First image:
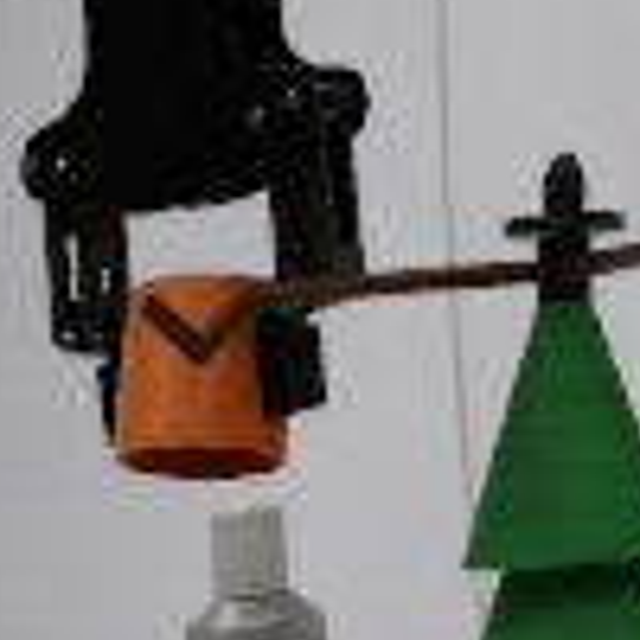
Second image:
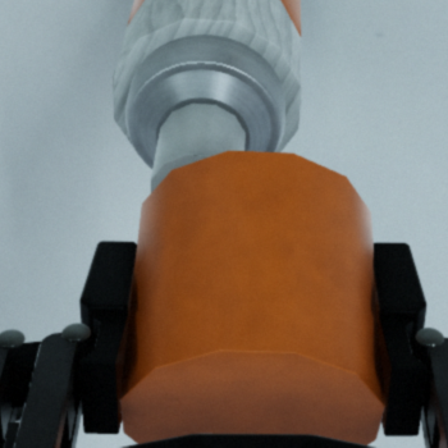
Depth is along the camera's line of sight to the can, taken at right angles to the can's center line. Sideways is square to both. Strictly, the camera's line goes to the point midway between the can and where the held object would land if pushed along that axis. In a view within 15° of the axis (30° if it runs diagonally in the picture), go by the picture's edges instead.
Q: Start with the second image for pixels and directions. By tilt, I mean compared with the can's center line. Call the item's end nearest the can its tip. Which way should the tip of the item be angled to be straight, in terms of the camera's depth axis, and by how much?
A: Away from the camera, 14.3°
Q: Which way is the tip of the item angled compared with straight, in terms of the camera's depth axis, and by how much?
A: Toward the camera, 14.3°
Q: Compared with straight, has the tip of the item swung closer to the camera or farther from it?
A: closer
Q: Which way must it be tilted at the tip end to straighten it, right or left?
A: right
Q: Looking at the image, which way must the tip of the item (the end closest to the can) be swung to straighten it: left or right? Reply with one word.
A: right
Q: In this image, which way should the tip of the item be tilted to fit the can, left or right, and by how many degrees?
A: Right, 1.8 degrees
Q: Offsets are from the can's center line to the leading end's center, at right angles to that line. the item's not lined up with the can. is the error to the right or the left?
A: to the right
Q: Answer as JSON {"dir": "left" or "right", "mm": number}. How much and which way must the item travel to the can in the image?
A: {"dir": "left", "mm": 11.9}
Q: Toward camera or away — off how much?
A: 2.6 mm toward the camera.
